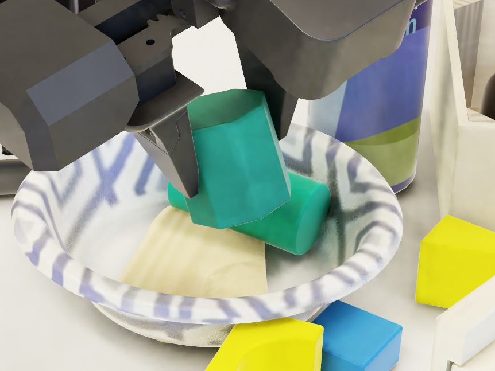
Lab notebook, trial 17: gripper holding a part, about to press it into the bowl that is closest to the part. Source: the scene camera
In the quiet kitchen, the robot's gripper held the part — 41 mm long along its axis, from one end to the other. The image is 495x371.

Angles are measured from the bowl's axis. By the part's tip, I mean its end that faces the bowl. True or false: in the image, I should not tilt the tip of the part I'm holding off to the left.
False
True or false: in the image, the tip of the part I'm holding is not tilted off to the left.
True
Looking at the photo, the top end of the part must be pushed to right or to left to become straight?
right
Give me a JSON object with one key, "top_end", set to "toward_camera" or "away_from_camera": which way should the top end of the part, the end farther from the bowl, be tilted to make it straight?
{"top_end": "toward_camera"}
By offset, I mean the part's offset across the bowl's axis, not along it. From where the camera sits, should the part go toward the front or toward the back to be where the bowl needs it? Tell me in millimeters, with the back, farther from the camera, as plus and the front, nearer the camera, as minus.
+17.1 mm
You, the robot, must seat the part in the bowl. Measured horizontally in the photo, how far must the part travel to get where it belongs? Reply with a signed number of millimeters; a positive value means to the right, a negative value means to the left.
-12.5 mm
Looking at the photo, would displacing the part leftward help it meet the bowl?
Yes
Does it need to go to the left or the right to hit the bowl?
left
